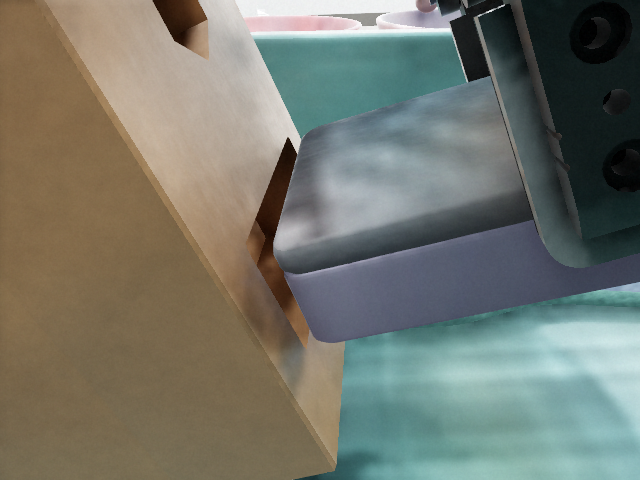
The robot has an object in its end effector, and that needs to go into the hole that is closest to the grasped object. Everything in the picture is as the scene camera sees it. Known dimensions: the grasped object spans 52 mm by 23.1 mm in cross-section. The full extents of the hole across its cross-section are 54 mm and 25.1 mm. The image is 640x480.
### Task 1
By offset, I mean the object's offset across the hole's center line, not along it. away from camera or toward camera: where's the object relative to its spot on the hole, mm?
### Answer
toward camera, 2 mm
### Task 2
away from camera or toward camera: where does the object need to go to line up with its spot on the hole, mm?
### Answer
away from camera, 2 mm
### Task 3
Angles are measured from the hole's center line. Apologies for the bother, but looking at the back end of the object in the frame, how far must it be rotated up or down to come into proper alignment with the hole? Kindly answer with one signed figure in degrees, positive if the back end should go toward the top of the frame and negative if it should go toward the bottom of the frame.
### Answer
+5°
